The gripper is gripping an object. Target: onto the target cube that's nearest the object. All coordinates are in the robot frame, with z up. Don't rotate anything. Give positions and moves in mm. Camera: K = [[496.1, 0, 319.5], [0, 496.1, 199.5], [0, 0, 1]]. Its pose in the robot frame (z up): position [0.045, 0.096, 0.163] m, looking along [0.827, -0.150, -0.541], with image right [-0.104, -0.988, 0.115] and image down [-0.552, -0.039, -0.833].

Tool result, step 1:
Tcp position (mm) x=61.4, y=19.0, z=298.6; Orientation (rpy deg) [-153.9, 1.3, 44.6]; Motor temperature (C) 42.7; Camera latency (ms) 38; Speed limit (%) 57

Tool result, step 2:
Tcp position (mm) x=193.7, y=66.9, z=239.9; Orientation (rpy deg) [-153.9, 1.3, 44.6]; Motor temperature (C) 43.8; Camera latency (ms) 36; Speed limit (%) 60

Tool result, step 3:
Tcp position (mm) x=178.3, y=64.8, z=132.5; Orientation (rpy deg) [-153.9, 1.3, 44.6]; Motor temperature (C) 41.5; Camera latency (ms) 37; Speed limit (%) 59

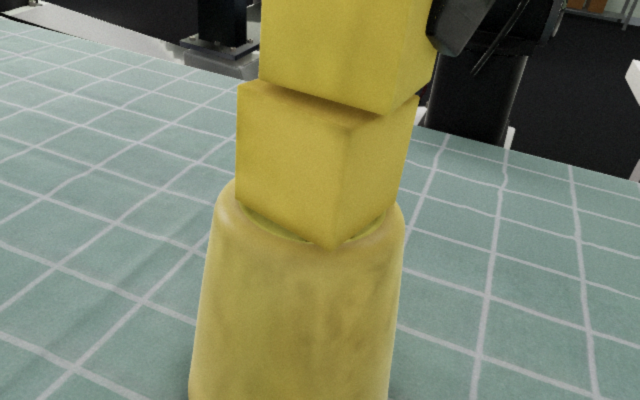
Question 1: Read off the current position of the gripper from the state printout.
x=178.3, y=64.8, z=132.5

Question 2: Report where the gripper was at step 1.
x=61.4, y=19.0, z=298.6

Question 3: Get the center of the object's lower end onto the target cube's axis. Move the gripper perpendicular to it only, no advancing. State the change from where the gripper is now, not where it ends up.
x=-2.9, y=4.7, z=0.0

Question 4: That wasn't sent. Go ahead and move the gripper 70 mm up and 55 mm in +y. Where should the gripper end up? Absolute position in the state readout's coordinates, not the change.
x=178.3, y=119.8, z=202.5
